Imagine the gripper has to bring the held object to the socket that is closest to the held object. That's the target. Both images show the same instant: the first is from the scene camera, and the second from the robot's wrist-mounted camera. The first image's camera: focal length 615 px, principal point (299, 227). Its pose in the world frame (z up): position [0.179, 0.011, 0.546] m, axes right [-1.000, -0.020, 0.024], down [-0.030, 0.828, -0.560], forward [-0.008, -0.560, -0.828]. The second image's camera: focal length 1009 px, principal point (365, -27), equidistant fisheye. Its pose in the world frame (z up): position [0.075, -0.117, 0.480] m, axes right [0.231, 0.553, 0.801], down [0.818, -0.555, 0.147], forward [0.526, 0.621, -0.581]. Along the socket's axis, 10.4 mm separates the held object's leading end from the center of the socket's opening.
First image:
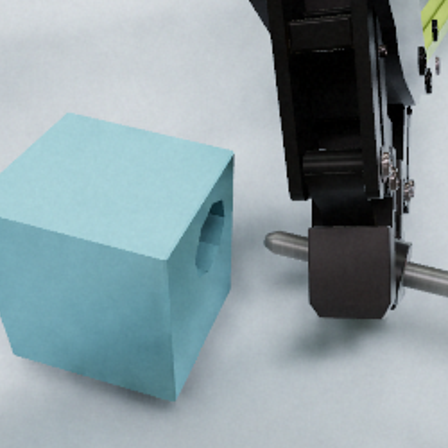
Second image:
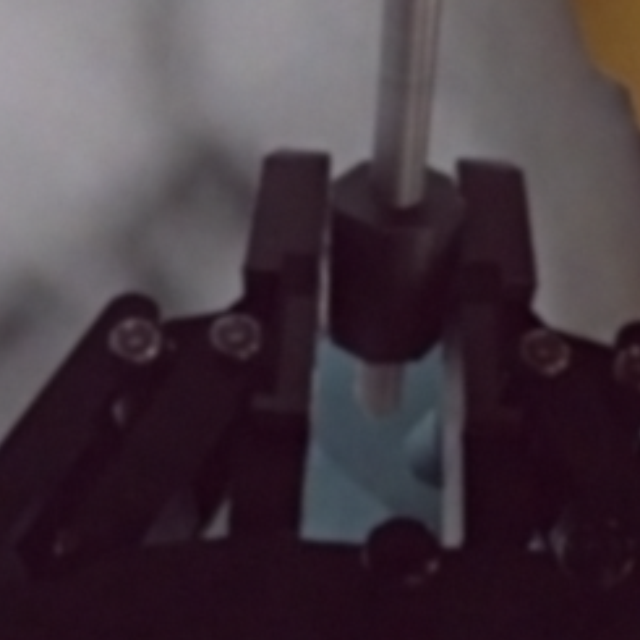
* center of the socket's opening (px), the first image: (210, 238)

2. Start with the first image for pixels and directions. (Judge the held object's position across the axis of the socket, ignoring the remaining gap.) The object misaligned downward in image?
No

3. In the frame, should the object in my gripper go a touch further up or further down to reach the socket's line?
down
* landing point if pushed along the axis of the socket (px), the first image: (226, 229)

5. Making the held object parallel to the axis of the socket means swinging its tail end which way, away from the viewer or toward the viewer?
away

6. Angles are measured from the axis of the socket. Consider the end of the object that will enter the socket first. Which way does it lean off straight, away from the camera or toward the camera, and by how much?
Away from the camera, 8°
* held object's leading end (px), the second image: (377, 410)
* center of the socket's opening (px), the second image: (471, 446)
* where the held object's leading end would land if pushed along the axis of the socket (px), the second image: (383, 462)
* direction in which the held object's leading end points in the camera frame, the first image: [-0.94, -0.22, 0.27]
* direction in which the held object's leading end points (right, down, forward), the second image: [-0.05, 0.93, 0.37]
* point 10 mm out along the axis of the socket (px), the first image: (252, 248)
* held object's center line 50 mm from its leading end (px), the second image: (406, 70)
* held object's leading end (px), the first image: (265, 239)

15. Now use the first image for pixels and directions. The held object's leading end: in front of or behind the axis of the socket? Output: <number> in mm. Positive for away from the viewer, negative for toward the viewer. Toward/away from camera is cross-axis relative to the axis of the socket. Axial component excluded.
11.8

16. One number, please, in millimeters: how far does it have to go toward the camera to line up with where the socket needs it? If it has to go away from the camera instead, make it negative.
+11.8 mm
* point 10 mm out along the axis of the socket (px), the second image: (469, 396)

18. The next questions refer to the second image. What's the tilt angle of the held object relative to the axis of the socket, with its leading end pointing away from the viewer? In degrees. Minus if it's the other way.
1
